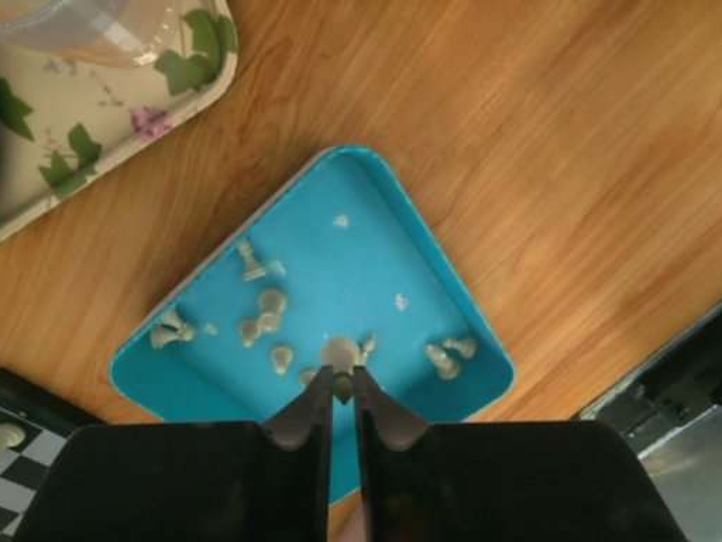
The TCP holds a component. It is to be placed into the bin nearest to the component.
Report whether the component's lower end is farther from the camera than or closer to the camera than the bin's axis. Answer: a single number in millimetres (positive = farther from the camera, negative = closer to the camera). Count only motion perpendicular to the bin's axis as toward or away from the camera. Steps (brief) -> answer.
Leading end at [339, 352], bin at [332, 379]
Gap along the axis ≈ 17.0 mm
Pushed straight in, it lands at [336, 337]
Its miss has a component of 41.3 px closer to the camera
Scale that way ≈ 1.48 px/mm
Offset = 41.3 / 1.48 = 27.9 mm
=> -27.9
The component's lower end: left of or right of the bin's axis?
right
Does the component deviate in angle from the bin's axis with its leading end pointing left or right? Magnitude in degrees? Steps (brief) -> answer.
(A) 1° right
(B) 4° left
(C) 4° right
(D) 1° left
Leading end at [339, 352]
30 mm back along its center line: [343, 390]
If it were straight, that would be at [348, 389]
The difference has a component of 5.0 px left
At about 2.35 px/mm, that's 5.0 / 2.35 = 2.1 mm
Its tail end leans asin(2.1 / 30) = 4° that way, so its leading end points right
=> C
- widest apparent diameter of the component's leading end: 39 px
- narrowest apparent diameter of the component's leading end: 33 px
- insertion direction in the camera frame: [-0.13, -0.47, 0.87]
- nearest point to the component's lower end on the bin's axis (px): [335, 398]
